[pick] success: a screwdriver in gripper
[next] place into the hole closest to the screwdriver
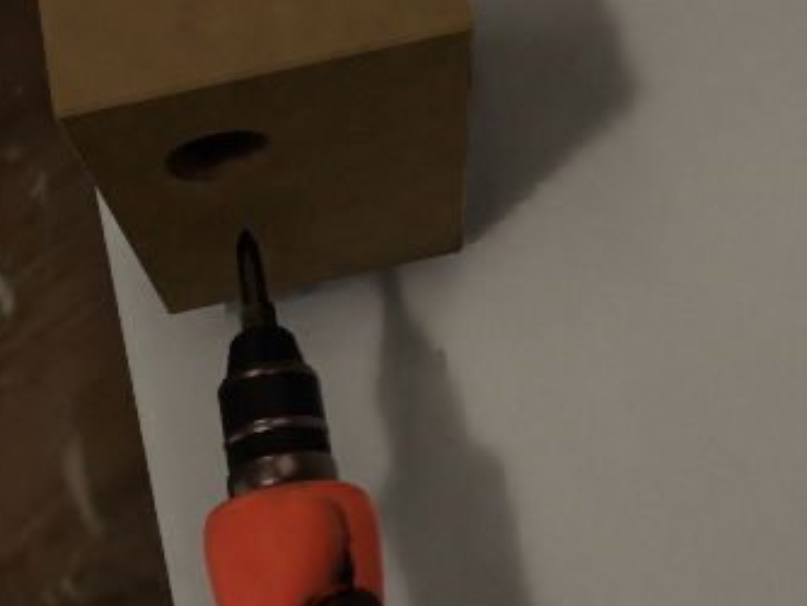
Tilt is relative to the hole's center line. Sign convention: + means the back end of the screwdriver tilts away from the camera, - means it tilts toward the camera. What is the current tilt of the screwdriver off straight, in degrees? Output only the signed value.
-5

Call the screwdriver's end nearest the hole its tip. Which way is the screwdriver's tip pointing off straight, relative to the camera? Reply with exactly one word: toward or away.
away

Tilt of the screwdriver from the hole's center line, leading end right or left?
Right

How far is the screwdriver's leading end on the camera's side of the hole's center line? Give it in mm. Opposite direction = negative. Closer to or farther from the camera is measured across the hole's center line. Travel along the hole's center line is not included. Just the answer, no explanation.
-19

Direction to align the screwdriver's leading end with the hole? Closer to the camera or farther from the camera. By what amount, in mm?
Closer, 19 mm

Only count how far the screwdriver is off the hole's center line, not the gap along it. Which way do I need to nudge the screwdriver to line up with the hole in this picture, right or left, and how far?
Left, 1 mm

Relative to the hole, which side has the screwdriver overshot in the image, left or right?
Right

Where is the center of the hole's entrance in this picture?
(221, 156)

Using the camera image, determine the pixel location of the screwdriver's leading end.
(244, 230)

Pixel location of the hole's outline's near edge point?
(216, 133)

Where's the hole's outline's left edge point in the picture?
(164, 167)

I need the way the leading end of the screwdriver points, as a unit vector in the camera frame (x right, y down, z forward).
[-0.15, -0.84, 0.53]

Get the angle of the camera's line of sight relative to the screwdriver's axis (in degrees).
65°

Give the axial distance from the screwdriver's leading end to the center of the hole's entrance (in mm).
1 mm

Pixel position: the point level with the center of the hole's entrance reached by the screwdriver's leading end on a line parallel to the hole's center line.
(242, 219)

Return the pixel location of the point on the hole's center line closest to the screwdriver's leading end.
(223, 169)
